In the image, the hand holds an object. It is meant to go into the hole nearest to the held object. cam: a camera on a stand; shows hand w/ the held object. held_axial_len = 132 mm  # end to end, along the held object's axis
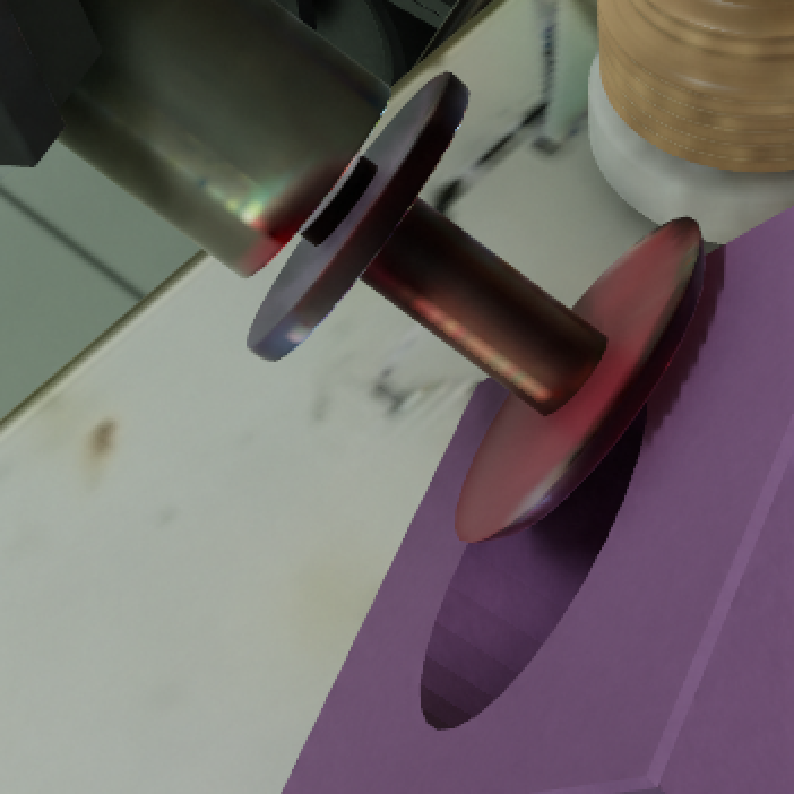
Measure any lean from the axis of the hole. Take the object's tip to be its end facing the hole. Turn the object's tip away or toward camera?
away
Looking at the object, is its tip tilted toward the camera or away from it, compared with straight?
toward
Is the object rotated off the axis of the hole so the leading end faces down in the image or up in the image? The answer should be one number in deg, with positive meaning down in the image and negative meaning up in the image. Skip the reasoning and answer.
4.6
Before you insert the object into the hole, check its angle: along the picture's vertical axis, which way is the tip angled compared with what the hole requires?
Down
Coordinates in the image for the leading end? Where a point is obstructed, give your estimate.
(597, 393)
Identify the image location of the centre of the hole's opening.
(530, 543)
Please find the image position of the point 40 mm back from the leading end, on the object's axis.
(202, 99)
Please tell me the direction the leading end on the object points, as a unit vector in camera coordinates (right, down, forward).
[0.80, 0.60, -0.02]
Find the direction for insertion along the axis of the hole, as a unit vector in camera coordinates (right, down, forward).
[0.85, 0.53, 0.01]
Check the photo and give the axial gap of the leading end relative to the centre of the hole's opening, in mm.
2.0 mm
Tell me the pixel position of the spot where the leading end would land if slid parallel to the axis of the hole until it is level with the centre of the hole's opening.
(618, 406)
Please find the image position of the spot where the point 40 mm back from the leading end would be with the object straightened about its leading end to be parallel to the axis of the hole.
(181, 131)
